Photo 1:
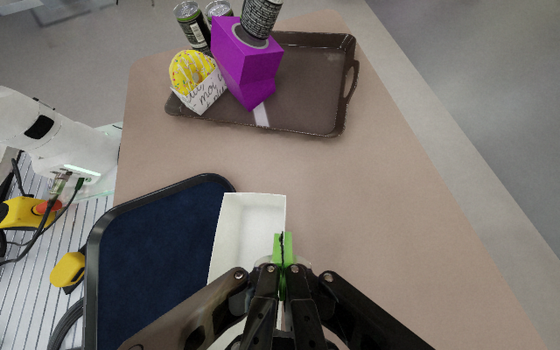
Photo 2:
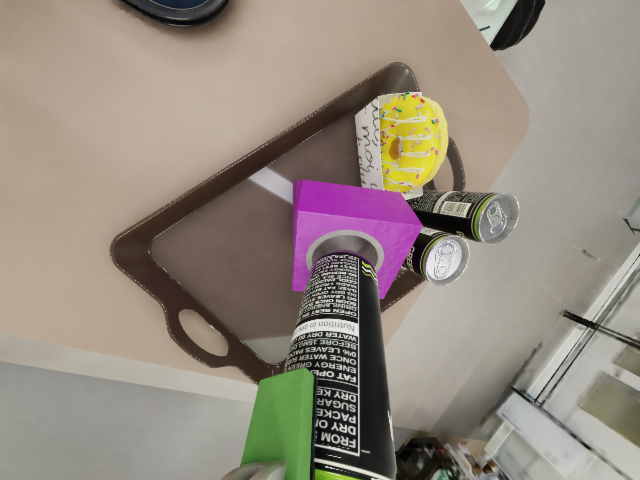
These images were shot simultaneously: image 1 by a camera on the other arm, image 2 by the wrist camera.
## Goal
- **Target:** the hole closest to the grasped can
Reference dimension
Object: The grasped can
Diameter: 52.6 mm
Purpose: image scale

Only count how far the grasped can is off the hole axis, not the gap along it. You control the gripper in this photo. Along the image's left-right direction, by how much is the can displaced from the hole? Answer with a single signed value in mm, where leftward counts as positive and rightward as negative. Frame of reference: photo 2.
+1.6 mm
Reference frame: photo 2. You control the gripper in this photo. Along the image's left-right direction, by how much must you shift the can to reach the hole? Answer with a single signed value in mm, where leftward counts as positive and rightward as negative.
-1.6 mm
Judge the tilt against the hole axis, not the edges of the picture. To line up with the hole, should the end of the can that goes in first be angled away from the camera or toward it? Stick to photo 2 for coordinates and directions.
toward
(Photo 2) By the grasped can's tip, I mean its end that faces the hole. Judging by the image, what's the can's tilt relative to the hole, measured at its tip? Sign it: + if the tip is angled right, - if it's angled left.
7°
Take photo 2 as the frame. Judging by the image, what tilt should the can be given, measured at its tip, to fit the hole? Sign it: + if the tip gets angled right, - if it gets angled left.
-7°
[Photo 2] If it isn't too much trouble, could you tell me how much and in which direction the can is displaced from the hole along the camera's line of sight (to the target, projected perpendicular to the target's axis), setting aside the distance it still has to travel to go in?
3.1 mm away from the camera
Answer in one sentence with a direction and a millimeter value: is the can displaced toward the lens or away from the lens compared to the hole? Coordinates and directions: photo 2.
It is displaced 3.1 mm away from the lens.
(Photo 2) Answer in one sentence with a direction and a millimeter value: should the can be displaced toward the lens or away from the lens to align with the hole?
It should be displaced 3.1 mm toward the lens.
